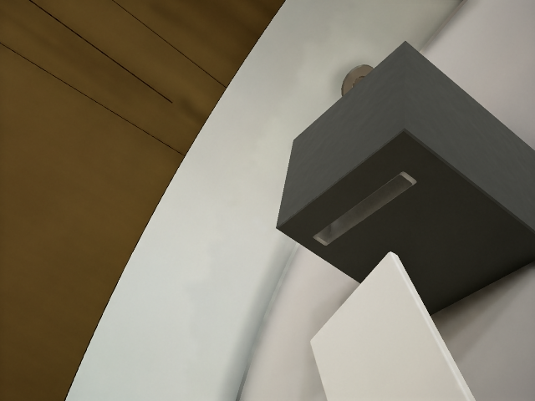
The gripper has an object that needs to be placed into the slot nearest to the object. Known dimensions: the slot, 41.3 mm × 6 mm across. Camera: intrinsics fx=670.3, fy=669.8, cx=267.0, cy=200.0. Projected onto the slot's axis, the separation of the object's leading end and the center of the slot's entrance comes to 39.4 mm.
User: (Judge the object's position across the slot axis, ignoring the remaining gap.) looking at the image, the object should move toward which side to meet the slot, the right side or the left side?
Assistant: the right side
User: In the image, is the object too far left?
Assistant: Yes
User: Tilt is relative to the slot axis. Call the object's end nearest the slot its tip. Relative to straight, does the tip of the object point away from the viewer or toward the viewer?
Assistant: away
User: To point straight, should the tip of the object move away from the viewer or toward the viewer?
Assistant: toward
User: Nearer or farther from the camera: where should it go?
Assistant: farther
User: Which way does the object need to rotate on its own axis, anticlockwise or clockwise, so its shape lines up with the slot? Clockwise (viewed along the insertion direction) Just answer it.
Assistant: Clockwise
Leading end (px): (351, 298)
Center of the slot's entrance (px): (361, 211)
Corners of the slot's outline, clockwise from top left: (315, 235), (400, 174), (413, 184), (328, 243)
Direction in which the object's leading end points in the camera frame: [-0.15, -0.51, 0.85]
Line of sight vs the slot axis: 44°
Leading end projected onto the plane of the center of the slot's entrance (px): (359, 205)
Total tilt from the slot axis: 21°
